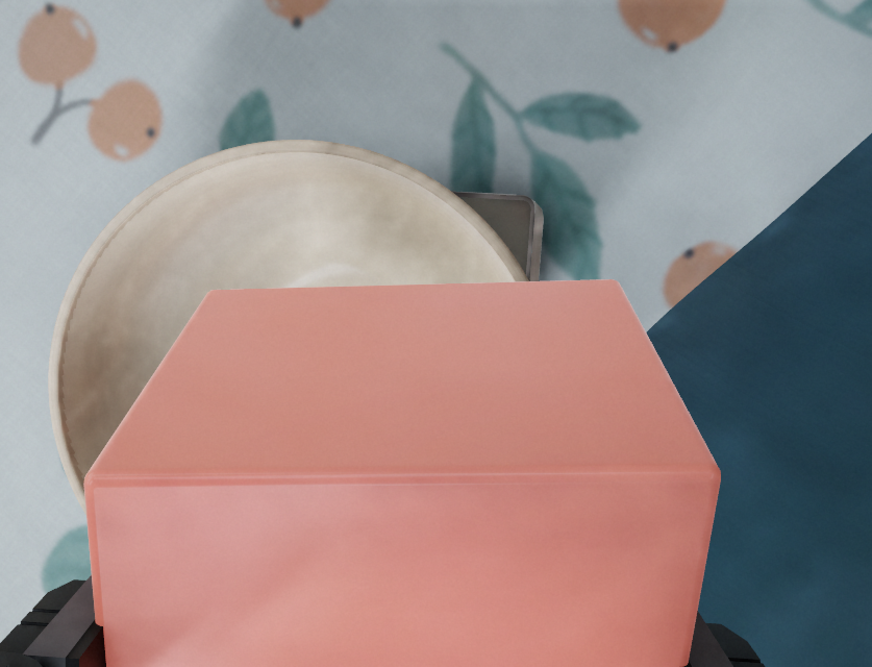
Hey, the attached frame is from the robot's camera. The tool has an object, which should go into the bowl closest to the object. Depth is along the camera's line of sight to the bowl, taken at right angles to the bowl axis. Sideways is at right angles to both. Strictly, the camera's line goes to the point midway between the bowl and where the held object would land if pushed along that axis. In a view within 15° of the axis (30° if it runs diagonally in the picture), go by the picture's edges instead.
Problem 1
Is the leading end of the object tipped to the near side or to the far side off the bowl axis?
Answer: near side

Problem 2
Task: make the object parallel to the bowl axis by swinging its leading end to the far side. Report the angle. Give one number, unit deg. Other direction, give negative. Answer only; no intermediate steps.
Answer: +8.2

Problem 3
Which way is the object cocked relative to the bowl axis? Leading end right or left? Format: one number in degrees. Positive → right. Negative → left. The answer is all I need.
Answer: -6.6

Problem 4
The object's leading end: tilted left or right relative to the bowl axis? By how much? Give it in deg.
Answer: 6.6° left

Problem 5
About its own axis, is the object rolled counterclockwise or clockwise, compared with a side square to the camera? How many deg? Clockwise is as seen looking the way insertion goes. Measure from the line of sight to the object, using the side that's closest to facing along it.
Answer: 1.2° counterclockwise

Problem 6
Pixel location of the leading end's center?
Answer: (400, 470)

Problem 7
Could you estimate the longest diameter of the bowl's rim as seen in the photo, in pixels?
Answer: 496

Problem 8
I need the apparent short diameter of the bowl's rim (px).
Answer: 475

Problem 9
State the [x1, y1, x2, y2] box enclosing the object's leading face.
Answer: [205, 260, 620, 655]

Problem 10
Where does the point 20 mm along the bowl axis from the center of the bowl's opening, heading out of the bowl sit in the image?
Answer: (279, 431)

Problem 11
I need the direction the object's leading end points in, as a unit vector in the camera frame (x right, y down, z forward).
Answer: [0.07, -0.36, 0.93]

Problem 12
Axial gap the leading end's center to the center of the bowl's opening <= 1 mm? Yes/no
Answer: no

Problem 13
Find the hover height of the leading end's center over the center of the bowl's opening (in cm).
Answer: 3.76

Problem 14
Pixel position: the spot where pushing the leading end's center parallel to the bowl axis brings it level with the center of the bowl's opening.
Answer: (414, 415)

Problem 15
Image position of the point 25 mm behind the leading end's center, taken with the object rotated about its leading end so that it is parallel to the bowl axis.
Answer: (388, 520)

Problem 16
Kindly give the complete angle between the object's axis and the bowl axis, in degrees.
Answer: 10.5
